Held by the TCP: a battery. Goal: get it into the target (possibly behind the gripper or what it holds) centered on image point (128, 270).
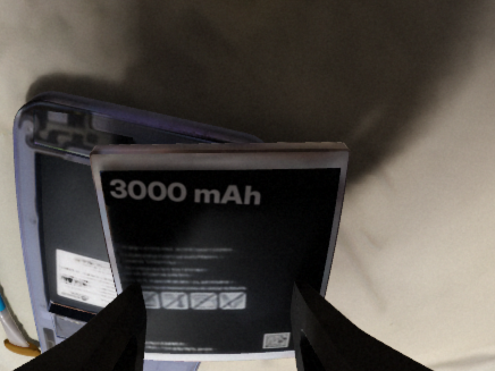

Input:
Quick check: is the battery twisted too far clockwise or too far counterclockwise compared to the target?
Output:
counterclockwise
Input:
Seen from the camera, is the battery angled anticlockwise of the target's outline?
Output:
Yes
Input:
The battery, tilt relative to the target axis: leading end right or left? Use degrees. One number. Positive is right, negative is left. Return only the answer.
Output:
1
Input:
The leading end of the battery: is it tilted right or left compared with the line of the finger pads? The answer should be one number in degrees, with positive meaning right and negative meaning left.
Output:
0
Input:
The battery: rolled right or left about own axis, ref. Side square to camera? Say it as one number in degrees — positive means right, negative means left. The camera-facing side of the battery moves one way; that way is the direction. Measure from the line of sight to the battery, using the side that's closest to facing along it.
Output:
0
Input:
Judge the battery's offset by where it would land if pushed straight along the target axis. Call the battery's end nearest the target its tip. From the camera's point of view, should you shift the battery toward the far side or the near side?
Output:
The far side
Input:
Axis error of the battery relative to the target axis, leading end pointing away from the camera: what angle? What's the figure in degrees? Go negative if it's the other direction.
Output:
6
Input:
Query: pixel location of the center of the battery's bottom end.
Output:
(221, 270)
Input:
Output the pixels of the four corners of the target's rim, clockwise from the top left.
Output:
(33, 151), (255, 200), (198, 344), (46, 311)
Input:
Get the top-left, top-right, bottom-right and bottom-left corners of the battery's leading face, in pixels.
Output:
(94, 144), (345, 141), (308, 346), (135, 348)
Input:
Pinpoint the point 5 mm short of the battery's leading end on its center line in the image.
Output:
(221, 281)
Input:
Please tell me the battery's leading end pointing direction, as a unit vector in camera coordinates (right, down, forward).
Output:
[-0.02, -0.37, 0.93]
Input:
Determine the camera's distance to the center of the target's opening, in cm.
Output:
13.1 cm
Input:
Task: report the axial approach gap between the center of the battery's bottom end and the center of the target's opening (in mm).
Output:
11.9 mm
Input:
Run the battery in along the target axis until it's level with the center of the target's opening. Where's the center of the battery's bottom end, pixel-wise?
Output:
(221, 243)
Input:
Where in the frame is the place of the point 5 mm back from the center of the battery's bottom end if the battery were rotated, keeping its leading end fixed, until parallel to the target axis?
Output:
(221, 283)
